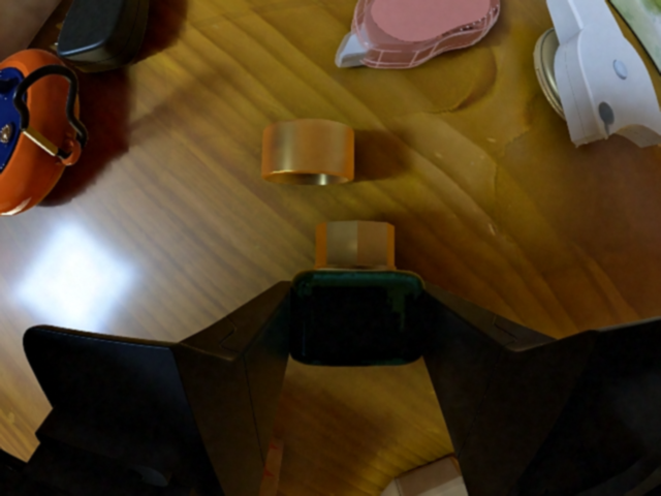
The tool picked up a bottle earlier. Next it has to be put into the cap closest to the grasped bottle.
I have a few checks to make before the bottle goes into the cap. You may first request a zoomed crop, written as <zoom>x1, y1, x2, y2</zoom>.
<zoom>160, 150, 460, 450</zoom>
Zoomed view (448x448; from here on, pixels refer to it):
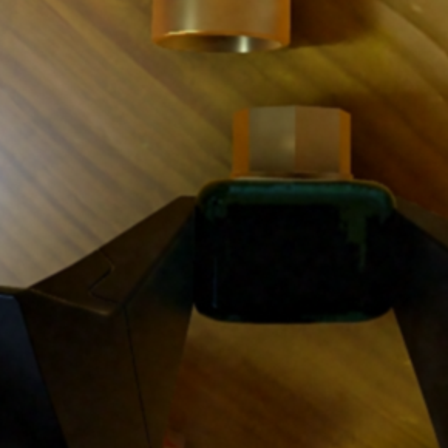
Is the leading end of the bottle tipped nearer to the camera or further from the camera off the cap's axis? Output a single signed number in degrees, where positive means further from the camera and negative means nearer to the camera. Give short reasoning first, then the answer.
If it were straight, the bottle would be seen about 89° from end-on
It's seen about 81° from end-on
Its rear end leans 89 - 81 = 8° nearer to the camera, so its leading end points further from the camera
So: 8
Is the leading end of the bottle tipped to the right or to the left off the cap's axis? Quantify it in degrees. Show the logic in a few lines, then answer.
Leading end at [292, 111]
30 mm back along its center line: [289, 250]
If it were straight, that would be at [289, 246]
The difference has a component of 0.8 px to the left
At about 4.54 px/mm, that's 0.8 / 4.54 = 0.2 mm
Its rear end leans asin(0.2 / 30) = 0° that way
So: 0°
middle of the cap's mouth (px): [220, 44]
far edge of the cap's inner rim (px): [224, 52]
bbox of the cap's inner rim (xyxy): [160, 35, 281, 52]
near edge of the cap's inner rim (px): [215, 34]
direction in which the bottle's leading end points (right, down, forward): [0.02, -1.00, 0.08]
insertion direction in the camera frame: [0.01, -1.00, -0.06]
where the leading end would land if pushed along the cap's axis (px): [292, 44]
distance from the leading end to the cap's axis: 15.9 mm
